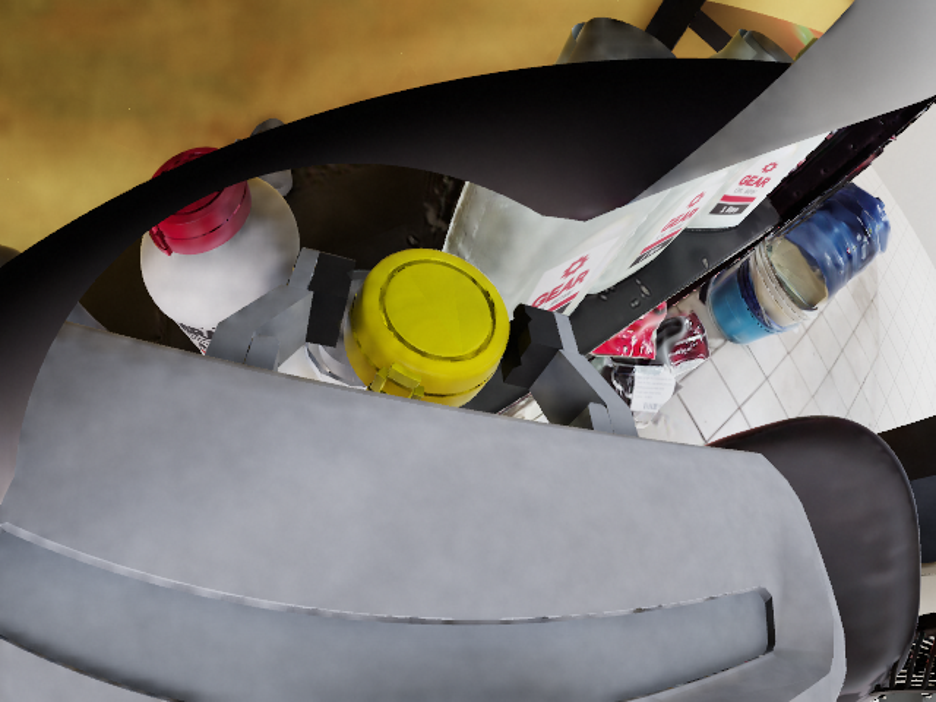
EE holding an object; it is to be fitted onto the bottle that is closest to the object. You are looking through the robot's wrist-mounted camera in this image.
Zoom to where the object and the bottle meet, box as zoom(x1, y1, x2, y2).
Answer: zoom(190, 200, 520, 530)
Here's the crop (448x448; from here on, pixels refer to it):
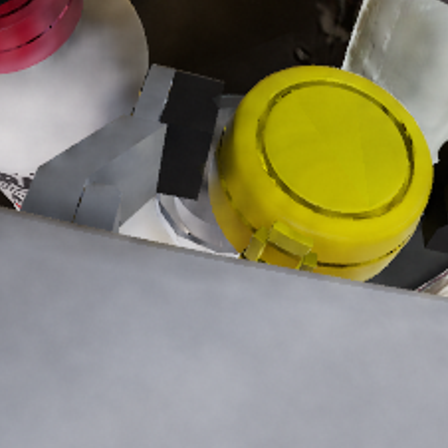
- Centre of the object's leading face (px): [309, 196]
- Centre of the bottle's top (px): [234, 165]
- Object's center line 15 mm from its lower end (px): [331, 157]
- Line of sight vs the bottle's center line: 23°
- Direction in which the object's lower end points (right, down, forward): [-0.36, 0.48, 0.80]
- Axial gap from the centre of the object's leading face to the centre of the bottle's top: 14.3 mm
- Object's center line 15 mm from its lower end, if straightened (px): [318, 168]
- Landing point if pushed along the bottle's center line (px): [302, 218]
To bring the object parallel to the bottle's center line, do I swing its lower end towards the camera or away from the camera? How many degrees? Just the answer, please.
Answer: Away, 11°
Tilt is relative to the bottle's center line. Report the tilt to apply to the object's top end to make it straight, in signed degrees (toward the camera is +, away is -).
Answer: +11°
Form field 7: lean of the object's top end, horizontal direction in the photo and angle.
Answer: Right, 8°
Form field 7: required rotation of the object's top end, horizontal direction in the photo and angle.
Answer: Left, 8°
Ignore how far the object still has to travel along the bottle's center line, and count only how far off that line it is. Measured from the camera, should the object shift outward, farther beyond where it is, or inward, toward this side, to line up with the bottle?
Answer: Outward
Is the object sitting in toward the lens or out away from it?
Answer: in
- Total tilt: 13°
